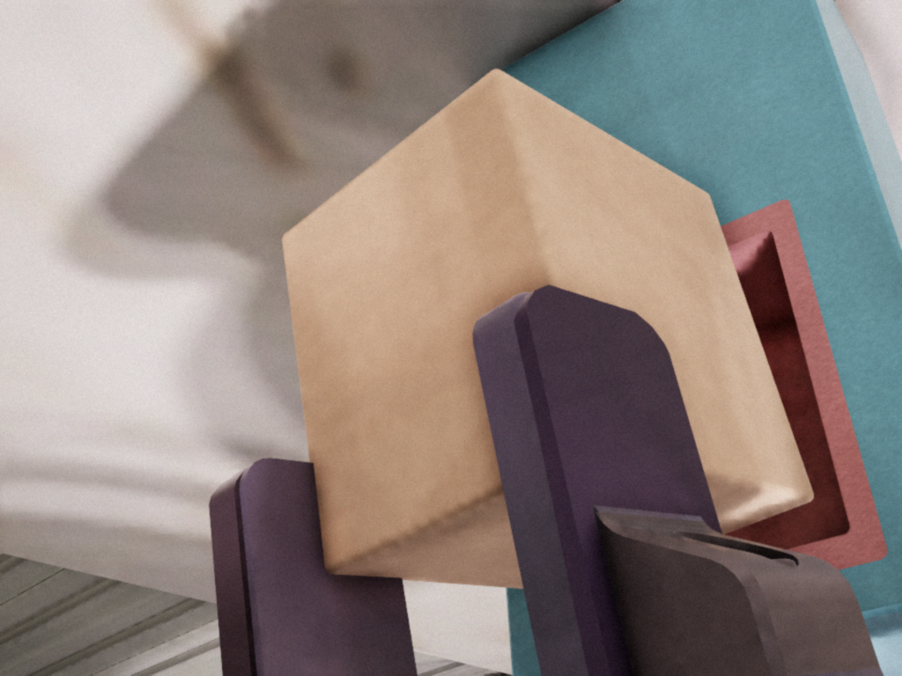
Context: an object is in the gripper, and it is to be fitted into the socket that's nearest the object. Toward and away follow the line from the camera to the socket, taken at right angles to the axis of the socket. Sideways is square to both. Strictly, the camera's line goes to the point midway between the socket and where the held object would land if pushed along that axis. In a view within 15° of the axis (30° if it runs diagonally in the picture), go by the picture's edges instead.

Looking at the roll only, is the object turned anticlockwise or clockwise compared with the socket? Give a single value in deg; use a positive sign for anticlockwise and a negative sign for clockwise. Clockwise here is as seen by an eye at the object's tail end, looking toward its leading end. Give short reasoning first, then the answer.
Across its leading end, its midline runs from (601, 257) to (684, 551)
Matched to the socket, that would run from (605, 254) to (678, 553)
So it's rolled about 2° anticlockwise
So: +2

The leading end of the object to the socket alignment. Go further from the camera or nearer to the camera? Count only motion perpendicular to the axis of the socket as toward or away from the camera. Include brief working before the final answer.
Leading end at (639, 394), socket at (670, 414)
Gap along the axis ≈ 6.7 mm
Pushed straight in, it lands at (660, 410)
Its miss has a component of 10.7 px further from the camera
Scale that way ≈ 5.48 px/mm
Offset = 10.7 / 5.48 = 2.0 mm
So: nearer

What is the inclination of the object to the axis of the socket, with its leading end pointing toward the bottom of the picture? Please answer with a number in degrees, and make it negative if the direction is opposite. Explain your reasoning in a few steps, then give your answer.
Leading end at (639, 394)
30 mm back along its center line: (509, 353)
If it were straight, that would be at (531, 307)
The difference has a component of 49.4 px toward the bottom of the picture
At about 7.71 px/mm, that's 49.4 / 7.71 = 6.4 mm
Its tail end leans asin(6.4 / 30) = 12° that way, so its leading end points toward the top of the picture
So: -12
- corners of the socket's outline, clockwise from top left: (537, 326), (771, 228), (851, 532), (566, 607)
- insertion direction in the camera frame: [0.59, 0.41, 0.69]
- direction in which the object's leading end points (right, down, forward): [0.69, 0.21, 0.69]
